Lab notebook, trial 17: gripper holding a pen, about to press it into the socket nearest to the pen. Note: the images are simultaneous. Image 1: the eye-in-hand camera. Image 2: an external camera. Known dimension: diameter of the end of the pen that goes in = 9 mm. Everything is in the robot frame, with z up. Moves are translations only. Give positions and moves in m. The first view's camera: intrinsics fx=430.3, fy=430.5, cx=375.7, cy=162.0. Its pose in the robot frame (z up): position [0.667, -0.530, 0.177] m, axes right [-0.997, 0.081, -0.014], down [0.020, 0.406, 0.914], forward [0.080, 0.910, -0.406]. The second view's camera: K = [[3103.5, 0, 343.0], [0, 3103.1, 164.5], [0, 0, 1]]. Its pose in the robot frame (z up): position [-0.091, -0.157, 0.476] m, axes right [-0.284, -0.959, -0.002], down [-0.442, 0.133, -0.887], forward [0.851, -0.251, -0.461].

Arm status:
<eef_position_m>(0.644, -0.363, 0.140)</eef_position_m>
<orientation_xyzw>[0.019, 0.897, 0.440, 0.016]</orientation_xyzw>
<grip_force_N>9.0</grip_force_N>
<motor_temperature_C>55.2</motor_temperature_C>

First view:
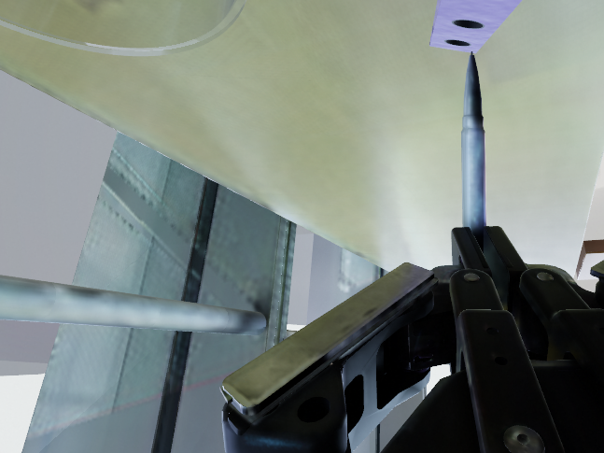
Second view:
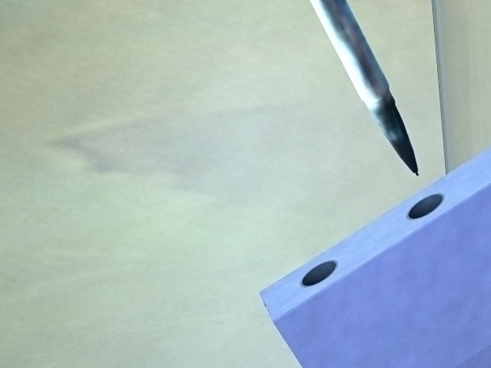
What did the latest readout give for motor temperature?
55.2 C

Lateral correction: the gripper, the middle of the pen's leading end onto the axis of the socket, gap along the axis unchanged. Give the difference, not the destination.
(0.003, 0.002, -0.002)

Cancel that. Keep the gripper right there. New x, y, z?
(0.644, -0.363, 0.140)
